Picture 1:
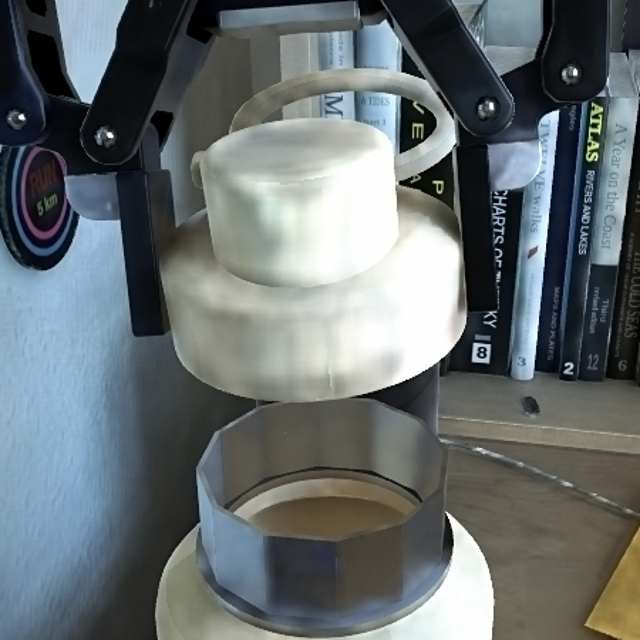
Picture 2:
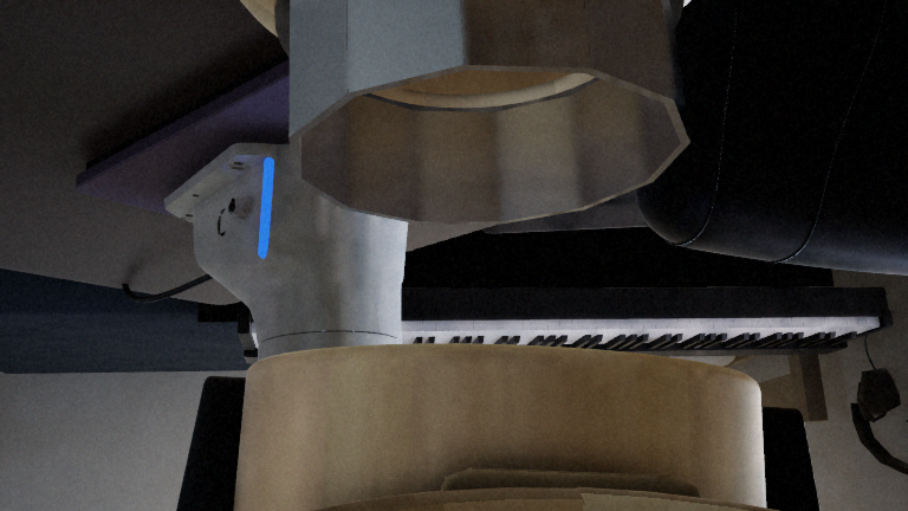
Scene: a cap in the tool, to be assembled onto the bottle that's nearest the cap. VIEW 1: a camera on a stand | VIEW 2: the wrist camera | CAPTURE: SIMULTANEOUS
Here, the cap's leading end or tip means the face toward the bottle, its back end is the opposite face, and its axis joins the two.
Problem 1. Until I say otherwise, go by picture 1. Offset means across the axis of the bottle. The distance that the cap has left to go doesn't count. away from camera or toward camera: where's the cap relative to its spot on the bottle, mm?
away from camera, 5.8 mm
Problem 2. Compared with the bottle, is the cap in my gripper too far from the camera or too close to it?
It's too far from the camera.
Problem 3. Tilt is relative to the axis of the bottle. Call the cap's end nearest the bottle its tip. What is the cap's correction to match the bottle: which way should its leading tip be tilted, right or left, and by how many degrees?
Left, 5 degrees
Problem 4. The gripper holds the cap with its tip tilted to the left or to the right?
The tip is tilted to the right.
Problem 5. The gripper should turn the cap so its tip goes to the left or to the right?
So the tip goes to the left.
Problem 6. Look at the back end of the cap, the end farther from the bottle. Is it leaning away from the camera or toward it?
Toward it
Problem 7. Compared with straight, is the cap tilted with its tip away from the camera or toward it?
It's tilted with its tip away from the camera.
